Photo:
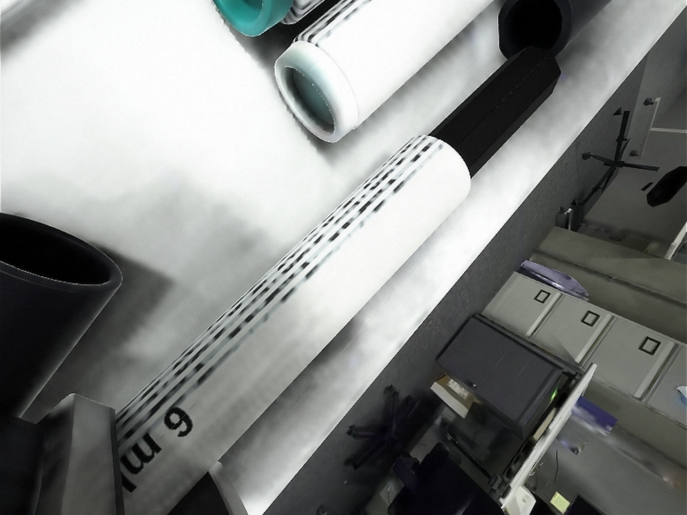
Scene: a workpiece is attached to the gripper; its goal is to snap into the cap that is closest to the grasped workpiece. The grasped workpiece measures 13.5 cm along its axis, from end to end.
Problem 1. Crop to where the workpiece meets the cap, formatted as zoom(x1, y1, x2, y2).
zoom(380, 0, 680, 300)
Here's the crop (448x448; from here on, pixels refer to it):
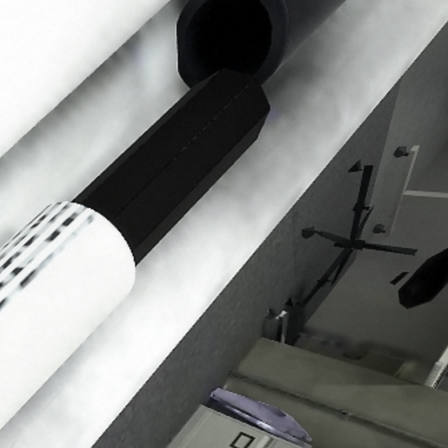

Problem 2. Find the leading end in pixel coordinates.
(224, 112)

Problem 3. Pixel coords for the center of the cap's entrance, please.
(226, 42)

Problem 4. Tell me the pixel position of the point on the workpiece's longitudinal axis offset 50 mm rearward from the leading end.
(31, 303)

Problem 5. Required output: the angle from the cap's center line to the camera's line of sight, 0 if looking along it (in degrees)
34.1°

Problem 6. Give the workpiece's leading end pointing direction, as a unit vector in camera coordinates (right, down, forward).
[0.69, -0.68, 0.23]

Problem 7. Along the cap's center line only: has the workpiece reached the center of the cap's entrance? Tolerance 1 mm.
no

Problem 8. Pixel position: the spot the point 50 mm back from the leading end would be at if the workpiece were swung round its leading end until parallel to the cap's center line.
(25, 303)

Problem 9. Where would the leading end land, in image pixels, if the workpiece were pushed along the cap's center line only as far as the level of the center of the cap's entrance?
(270, 69)

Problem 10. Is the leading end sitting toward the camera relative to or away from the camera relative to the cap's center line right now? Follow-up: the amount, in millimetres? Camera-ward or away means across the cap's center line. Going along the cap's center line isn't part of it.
toward, 2.6 mm

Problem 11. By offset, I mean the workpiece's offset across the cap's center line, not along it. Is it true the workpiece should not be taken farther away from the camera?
No

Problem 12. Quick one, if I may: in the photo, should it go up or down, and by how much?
Up, 8.8 mm

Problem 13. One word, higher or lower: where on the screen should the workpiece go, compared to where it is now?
higher

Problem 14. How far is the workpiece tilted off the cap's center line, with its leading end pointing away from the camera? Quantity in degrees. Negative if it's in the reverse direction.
1.4

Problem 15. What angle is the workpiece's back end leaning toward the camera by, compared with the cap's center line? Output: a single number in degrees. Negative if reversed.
1.4
